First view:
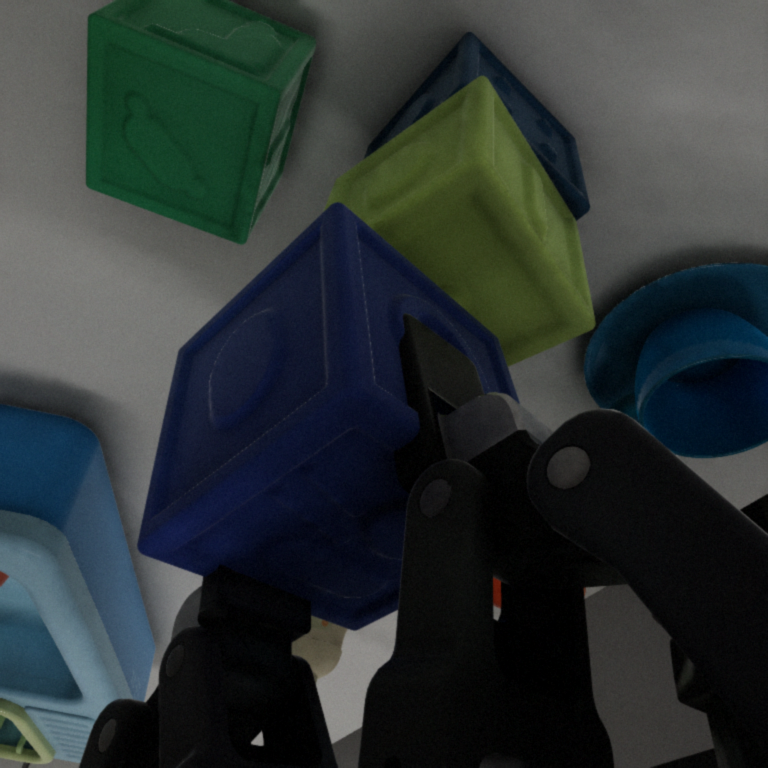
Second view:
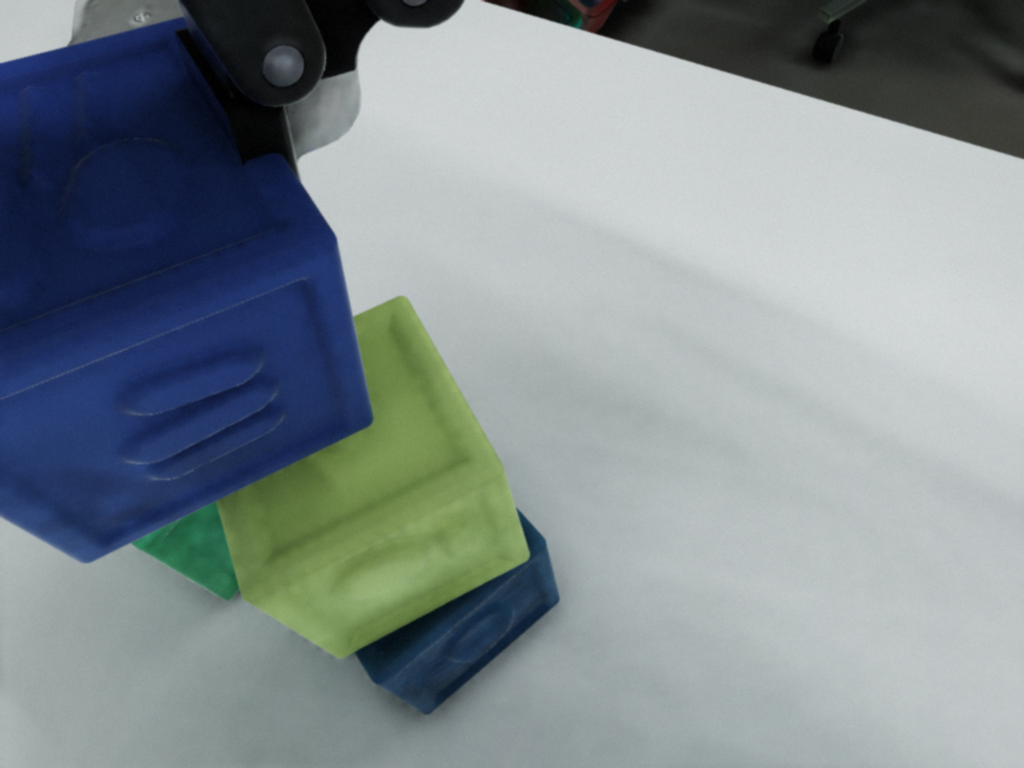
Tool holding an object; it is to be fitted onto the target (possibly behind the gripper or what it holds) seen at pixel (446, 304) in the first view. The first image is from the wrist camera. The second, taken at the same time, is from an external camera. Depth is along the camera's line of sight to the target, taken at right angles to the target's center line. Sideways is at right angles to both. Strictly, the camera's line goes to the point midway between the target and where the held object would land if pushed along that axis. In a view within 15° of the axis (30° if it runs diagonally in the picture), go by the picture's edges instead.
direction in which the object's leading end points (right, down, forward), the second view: [-0.07, 0.50, 0.86]
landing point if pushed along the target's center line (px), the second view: (226,421)
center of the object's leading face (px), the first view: (340,342)

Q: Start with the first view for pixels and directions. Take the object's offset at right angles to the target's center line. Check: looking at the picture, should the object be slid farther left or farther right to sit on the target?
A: Farther right

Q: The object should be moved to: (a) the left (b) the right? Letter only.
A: b
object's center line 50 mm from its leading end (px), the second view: (59,189)

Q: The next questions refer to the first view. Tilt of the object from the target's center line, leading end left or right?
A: left

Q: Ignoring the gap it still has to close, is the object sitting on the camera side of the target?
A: No

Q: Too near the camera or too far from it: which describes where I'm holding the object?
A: Too far from it.
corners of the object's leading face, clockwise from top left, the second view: (5,339), (269,240), (377,426), (80,572)
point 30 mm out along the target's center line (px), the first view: (439,387)
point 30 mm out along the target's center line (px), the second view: (272,339)
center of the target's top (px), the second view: (332,425)
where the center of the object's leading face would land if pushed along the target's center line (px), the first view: (351,303)

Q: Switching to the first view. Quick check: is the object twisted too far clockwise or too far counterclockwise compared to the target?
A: counterclockwise

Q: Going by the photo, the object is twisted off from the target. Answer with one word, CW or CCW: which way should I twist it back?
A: CW
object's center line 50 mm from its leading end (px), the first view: (348,525)
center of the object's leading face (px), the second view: (188,382)

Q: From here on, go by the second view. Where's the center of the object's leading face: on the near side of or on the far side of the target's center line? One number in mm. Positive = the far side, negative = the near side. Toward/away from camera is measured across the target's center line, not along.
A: 18

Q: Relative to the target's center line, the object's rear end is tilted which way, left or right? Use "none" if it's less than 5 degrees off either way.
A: right
